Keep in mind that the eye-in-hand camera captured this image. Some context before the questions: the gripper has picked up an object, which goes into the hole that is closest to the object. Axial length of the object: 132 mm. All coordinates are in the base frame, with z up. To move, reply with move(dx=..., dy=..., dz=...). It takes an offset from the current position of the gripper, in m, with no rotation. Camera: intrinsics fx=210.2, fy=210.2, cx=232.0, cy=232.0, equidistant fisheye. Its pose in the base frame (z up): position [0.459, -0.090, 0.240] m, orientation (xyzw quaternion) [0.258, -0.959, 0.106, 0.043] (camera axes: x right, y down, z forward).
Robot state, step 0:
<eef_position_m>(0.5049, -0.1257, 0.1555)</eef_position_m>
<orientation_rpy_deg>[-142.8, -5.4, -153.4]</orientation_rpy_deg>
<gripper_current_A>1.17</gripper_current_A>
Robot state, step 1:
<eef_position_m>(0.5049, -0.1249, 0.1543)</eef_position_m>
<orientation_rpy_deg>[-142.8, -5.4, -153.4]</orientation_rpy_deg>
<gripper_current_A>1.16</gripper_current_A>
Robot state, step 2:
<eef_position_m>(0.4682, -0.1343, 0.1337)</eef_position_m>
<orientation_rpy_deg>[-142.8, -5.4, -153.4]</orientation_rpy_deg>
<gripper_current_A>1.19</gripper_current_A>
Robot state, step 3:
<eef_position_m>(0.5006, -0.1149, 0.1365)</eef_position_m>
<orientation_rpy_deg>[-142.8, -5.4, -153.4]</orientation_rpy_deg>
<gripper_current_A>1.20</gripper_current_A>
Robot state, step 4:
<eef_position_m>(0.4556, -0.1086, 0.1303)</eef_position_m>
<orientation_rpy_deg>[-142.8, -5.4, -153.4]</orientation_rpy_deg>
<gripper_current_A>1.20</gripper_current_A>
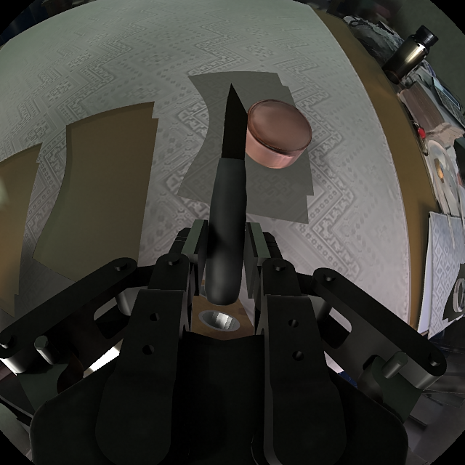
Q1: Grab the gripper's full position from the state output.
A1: (0.4556, -0.1086, 0.1303)
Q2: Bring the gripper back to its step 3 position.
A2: move(dx=0.0450, dy=-0.0063, dz=0.0062)
